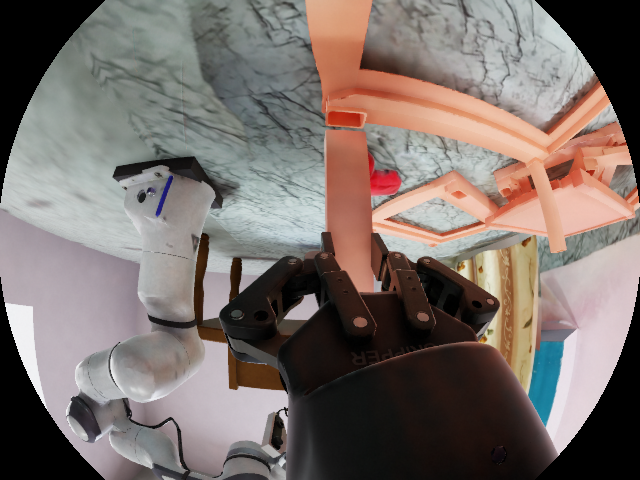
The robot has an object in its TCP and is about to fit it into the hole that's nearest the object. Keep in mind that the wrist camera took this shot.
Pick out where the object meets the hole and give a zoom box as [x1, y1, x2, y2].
[210, 60, 450, 300]
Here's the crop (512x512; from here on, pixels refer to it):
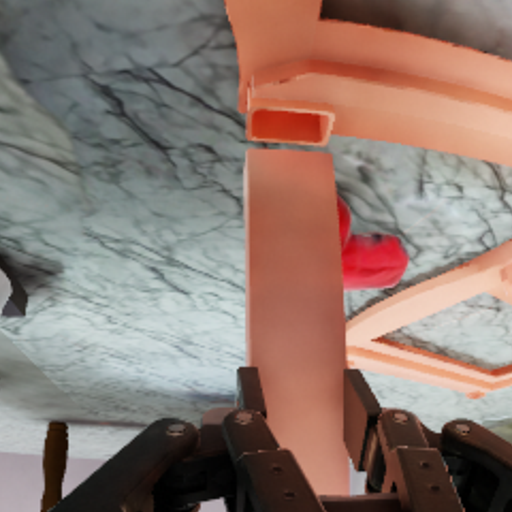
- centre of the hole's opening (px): (289,126)
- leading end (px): (287,162)
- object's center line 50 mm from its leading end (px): (292,269)
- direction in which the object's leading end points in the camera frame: [0.00, -0.99, 0.12]
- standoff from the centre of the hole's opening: 31.0 mm
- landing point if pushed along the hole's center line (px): (284,115)
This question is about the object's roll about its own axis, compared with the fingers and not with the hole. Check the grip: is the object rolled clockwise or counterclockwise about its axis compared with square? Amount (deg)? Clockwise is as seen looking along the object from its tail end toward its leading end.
counterclockwise, 0.2°
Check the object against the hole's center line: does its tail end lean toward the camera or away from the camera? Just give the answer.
away
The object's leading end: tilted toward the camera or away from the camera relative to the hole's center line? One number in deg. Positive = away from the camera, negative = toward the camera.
-8.6
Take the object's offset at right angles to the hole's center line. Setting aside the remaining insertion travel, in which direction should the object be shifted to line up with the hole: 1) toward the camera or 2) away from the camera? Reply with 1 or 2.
2
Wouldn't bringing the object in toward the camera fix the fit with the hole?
No
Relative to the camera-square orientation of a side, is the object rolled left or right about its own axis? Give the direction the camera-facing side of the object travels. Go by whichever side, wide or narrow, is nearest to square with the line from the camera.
right
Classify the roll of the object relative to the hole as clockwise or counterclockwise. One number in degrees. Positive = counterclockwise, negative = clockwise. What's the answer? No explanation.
-0.7
